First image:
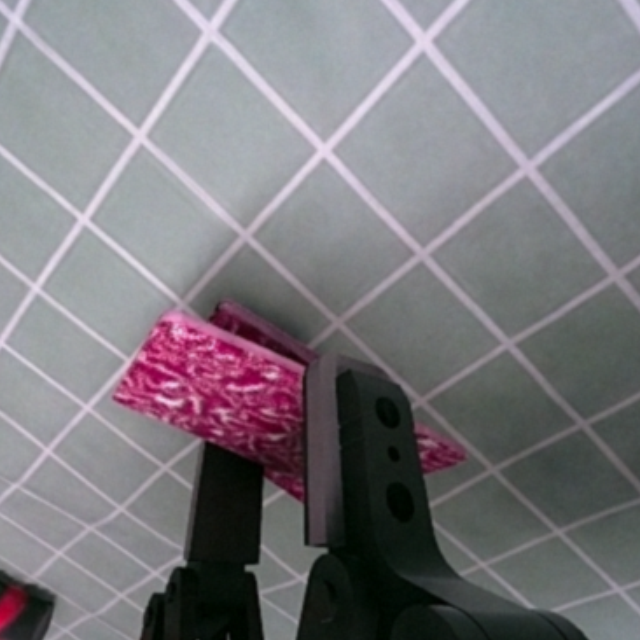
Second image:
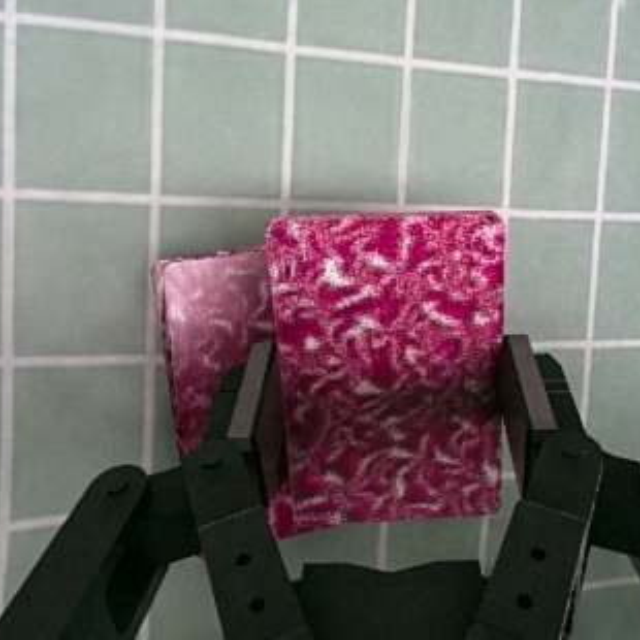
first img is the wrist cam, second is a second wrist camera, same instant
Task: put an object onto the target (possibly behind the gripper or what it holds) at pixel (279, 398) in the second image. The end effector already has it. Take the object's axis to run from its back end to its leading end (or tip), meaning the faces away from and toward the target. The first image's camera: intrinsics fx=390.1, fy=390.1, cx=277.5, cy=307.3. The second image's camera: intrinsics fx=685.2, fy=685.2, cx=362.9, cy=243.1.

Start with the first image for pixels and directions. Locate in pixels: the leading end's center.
(279, 418)
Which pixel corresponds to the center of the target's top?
(278, 420)
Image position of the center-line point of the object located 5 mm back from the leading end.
(276, 434)
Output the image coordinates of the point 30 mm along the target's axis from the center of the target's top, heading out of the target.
(266, 483)
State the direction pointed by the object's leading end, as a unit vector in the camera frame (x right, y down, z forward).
[0.19, -0.73, 0.65]
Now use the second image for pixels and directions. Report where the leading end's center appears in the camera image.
(390, 372)
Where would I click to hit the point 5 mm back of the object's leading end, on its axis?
(390, 381)
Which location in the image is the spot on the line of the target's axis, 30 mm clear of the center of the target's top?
(302, 434)
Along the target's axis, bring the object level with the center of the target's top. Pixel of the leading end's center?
(355, 345)
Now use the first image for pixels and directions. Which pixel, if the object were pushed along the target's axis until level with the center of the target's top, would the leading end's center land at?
(291, 362)
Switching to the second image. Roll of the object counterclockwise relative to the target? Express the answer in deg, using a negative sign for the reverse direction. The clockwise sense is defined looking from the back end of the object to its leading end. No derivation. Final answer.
1
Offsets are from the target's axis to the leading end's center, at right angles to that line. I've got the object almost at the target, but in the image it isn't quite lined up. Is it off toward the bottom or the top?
top
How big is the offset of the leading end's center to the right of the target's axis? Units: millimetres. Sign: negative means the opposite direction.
24.0
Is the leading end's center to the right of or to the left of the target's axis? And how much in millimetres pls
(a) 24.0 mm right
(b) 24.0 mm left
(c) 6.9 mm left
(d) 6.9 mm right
a
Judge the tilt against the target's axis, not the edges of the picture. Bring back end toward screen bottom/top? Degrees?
Toward screen top, 12°
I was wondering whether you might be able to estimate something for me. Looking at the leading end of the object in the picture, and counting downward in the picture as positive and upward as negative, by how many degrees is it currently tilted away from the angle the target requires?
-12°
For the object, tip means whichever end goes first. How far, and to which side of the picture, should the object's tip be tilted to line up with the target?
20° to the left
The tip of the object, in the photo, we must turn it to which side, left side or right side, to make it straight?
left
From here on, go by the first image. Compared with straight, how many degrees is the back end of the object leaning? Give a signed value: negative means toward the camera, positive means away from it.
+24°
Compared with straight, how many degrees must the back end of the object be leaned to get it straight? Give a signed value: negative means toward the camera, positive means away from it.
-24°
